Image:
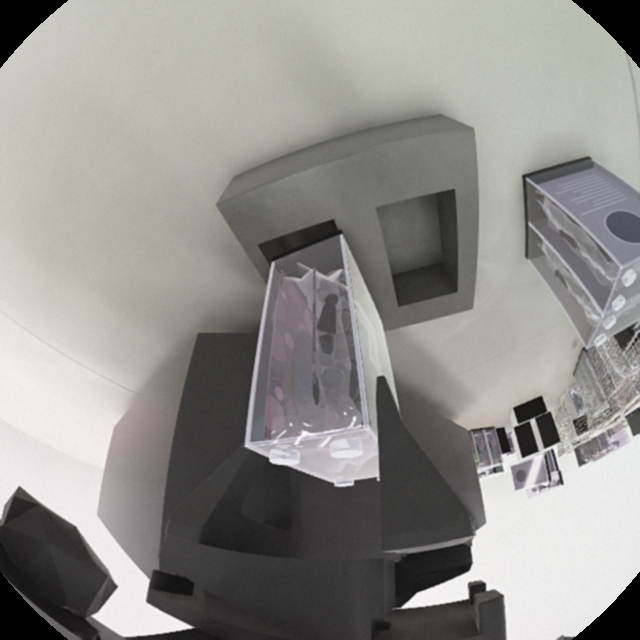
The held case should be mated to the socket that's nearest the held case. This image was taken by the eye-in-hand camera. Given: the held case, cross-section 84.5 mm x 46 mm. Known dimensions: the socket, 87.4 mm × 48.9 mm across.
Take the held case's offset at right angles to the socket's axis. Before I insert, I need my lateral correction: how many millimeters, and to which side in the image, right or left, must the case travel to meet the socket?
9.2 mm, left
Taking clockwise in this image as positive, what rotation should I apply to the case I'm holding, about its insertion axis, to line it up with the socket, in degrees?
+5°
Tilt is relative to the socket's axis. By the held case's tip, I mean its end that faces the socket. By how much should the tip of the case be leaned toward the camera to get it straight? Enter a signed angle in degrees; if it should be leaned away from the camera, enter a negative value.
2°
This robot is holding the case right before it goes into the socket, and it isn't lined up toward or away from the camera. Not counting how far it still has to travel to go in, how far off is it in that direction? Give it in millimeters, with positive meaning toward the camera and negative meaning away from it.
-5.3 mm
